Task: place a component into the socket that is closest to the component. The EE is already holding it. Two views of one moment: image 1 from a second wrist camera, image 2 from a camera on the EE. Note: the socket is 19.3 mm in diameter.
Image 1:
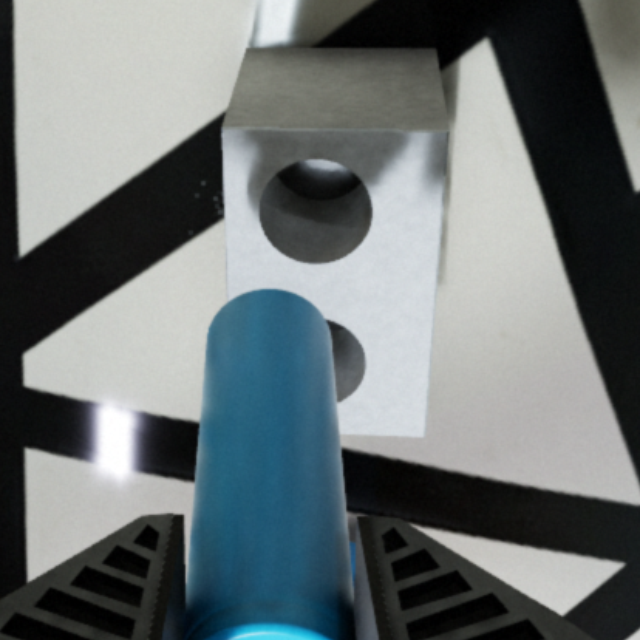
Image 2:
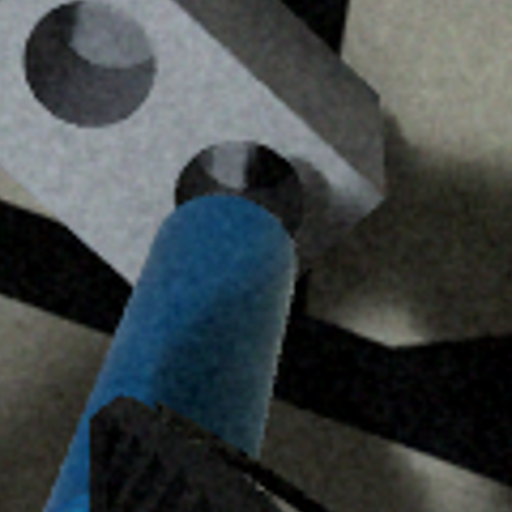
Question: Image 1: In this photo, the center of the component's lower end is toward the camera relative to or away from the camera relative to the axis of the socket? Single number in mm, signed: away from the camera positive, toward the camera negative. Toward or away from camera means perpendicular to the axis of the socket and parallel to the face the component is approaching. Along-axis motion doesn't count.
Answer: 5
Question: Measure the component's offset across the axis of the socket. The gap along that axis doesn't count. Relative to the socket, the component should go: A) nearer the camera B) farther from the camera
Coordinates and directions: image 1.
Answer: A
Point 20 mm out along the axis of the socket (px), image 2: (230, 260)
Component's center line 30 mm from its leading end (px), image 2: (185, 386)
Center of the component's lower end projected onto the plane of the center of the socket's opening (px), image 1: (283, 238)
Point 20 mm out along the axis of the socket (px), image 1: (310, 265)
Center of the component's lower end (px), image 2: (224, 259)
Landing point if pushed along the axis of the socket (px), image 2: (240, 155)
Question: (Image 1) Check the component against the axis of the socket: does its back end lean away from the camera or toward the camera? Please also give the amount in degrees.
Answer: Away, 1 deg
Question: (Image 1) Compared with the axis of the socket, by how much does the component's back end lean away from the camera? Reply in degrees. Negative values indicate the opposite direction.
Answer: 1
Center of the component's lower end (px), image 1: (268, 340)
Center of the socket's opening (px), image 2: (239, 201)
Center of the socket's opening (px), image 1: (315, 213)
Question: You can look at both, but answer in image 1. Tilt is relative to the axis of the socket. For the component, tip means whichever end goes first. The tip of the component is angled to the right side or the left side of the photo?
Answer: It is angled to the left side.
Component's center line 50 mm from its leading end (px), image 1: (269, 576)
